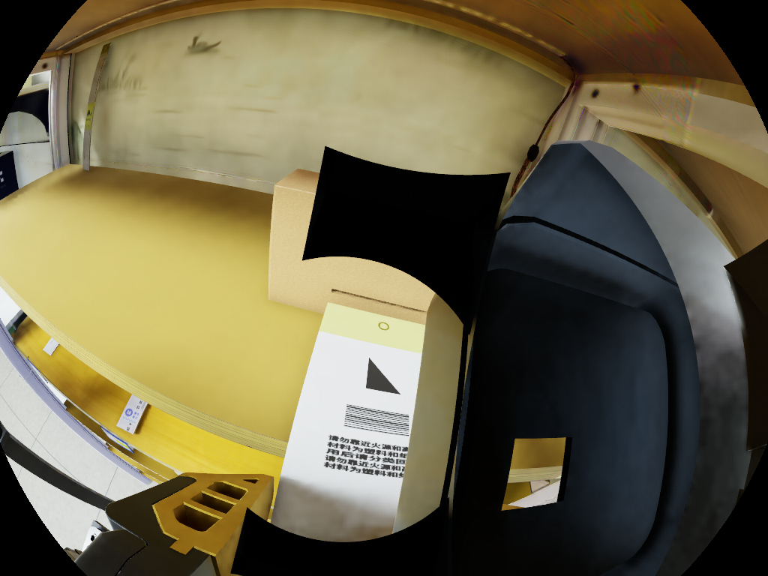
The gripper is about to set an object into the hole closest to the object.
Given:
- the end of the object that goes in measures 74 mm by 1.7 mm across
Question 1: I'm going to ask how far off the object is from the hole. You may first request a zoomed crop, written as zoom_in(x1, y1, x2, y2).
zoom_in(210, 190, 580, 560)
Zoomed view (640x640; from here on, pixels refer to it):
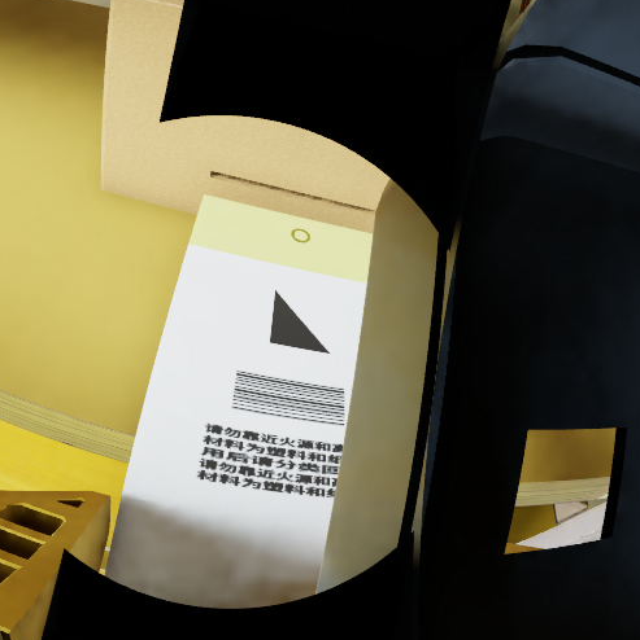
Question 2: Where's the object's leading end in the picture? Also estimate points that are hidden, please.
(301, 218)
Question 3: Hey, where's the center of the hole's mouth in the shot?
(303, 196)
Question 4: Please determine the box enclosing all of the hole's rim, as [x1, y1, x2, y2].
[209, 170, 393, 220]
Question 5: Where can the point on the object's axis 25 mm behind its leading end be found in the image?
(298, 268)
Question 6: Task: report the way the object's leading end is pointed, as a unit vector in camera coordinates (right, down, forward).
[0.05, -0.60, 0.80]
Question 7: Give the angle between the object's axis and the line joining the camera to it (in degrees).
43
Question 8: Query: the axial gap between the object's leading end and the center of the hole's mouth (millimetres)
16.0
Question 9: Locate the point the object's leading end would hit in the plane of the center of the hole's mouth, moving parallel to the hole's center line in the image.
(303, 191)
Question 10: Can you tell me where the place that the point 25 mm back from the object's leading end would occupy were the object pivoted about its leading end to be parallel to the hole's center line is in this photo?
(297, 267)
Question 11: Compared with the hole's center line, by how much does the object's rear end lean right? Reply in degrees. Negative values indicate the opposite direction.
0
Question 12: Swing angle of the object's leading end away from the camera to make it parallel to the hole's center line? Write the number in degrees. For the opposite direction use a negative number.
1
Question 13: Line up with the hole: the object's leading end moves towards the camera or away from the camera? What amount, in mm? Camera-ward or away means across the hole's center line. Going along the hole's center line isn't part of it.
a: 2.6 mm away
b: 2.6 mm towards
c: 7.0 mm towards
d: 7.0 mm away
a
